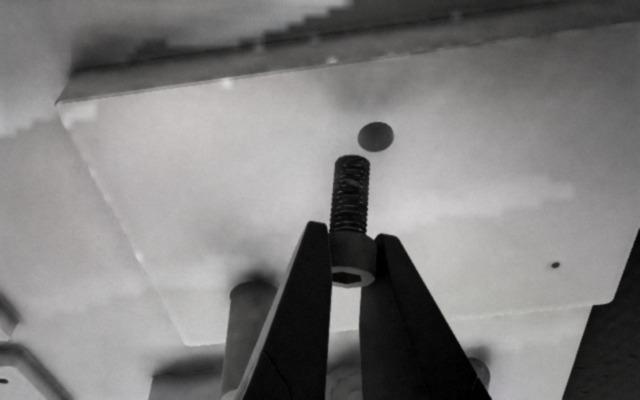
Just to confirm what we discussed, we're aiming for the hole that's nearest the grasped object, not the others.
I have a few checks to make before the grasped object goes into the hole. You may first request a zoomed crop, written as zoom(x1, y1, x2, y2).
zoom(240, 80, 490, 330)
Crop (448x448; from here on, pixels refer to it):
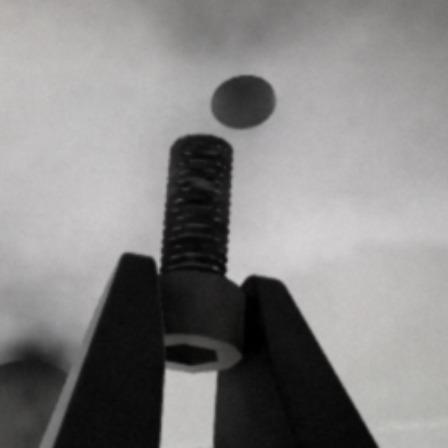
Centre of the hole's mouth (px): [243, 102]
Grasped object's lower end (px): [201, 148]
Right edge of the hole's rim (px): [276, 98]
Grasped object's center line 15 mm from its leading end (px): [194, 251]
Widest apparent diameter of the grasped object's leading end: 64 px
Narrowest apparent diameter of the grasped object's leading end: 34 px
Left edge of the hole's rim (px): [211, 107]
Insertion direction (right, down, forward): [-0.03, -0.68, 0.74]
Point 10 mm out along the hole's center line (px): [251, 147]
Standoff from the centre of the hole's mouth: 11.8 mm
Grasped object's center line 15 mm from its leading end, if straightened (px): [210, 227]
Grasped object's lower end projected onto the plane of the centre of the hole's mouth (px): [195, 95]
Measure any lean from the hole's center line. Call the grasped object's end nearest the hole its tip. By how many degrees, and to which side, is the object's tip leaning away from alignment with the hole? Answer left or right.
9 degrees, right
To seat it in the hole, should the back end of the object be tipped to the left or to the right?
right
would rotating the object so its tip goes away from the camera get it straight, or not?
yes
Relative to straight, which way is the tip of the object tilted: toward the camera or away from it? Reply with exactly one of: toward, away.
toward
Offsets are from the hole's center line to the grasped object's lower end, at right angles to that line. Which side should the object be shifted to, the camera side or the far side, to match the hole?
The far side, 2.6 mm.
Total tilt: 20°
